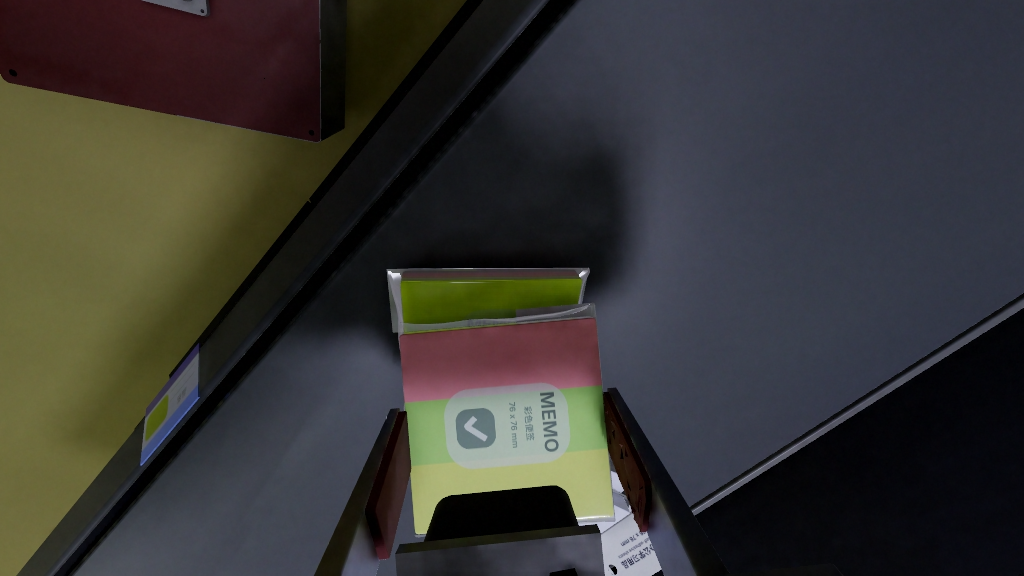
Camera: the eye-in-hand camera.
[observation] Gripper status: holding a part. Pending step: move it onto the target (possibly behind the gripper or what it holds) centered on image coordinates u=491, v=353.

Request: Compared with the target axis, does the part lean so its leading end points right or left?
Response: Right
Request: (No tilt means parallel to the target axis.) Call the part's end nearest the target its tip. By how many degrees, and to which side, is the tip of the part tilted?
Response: 5° to the right
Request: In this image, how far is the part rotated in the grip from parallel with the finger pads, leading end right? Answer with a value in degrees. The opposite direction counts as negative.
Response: 1
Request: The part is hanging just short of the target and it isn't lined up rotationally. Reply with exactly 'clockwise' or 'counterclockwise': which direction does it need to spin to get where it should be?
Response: clockwise
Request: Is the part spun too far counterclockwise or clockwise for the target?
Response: Counterclockwise
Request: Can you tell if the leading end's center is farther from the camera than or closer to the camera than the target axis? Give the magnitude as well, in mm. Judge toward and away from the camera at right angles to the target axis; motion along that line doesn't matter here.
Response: 11 mm farther
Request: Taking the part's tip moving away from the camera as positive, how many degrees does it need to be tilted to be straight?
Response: -32°
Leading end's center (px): (508, 418)
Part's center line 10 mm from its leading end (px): (507, 427)
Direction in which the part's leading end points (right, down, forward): [0.00, 0.02, 1.00]
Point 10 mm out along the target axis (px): (493, 367)
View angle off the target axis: 40°
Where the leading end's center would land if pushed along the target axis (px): (498, 369)
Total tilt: 32°
